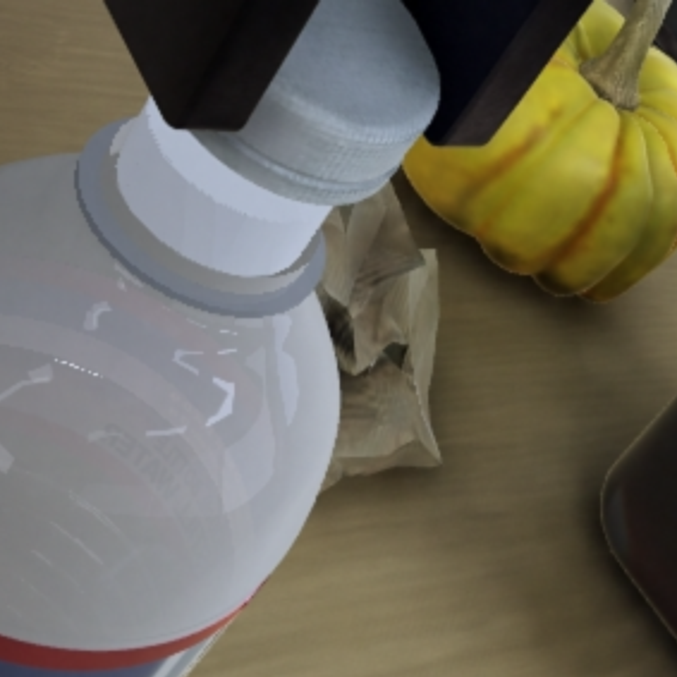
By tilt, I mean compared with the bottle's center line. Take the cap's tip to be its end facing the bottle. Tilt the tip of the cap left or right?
Right
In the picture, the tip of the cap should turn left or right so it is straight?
right
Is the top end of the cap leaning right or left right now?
Right
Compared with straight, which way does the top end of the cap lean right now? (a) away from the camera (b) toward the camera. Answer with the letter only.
b
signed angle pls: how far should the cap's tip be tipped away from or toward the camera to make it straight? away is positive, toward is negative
-4°
